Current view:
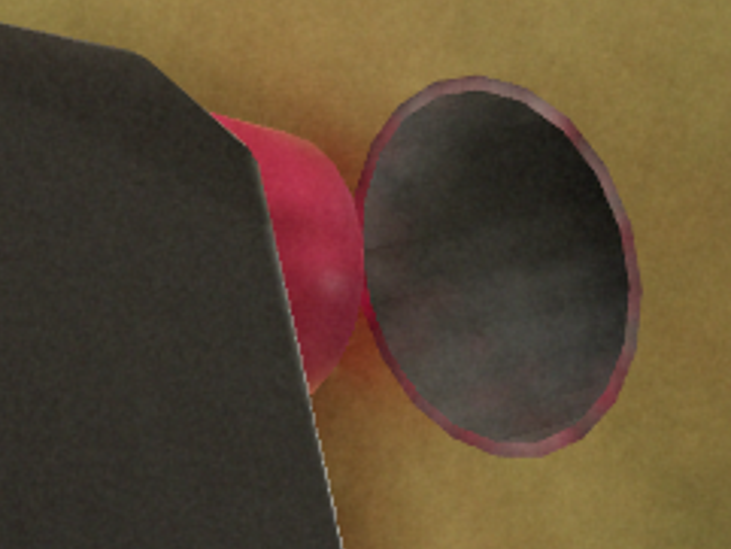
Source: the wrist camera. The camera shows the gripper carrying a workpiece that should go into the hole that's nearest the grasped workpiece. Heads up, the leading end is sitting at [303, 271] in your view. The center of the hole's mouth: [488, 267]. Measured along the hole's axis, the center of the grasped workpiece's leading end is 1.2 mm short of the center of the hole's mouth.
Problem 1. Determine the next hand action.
Tilt the workpiece's tail end 12° down in the image, pivoting on its leading end. Move the workpiece 1.1 mm down in the image and 6.3 mm closer to the camera. Then push it straight in.
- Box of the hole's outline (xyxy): [362, 91, 628, 442]
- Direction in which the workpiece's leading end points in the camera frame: [0.84, 0.05, 0.54]
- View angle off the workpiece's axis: 49°
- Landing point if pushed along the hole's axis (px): [332, 264]
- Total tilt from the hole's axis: 12°
